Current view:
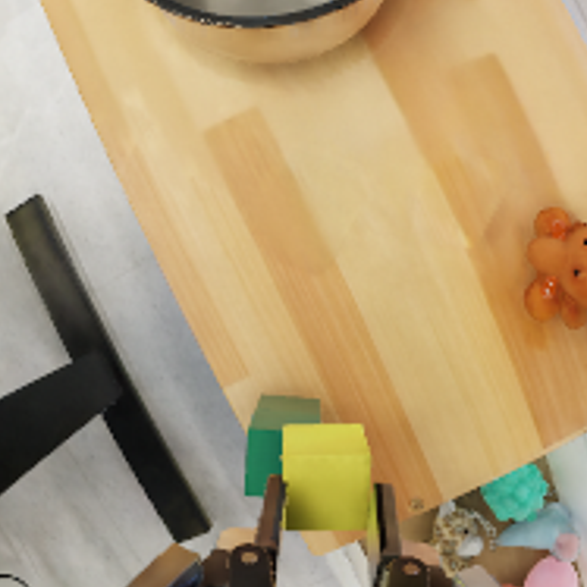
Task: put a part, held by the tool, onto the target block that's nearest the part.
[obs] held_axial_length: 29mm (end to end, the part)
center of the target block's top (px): (282, 466)
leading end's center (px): (322, 459)
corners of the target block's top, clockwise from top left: (247, 428), (322, 434), (315, 503), (243, 497)
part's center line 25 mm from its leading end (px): (326, 489)
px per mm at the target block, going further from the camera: 2.4
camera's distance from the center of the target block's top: 22.2 cm
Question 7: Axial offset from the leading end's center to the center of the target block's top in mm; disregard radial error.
Hard to tell at this size: roughly 0 to 10 mm. A closer look would help.
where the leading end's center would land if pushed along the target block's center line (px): (322, 455)
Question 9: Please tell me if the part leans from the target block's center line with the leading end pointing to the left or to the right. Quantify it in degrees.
left, 2 degrees
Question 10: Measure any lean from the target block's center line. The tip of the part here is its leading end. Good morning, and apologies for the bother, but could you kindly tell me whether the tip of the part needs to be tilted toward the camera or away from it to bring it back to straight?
Away
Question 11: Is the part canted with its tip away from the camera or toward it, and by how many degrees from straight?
Tip toward the camera, 4°
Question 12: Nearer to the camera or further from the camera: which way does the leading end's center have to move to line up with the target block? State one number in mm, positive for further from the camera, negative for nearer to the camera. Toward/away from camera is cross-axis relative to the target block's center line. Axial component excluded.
+5.6
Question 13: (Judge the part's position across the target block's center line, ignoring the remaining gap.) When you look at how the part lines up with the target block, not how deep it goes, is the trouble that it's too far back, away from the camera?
No
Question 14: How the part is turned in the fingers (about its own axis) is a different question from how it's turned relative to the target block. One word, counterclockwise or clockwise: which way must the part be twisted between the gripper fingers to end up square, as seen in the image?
clockwise
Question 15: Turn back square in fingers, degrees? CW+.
+6°
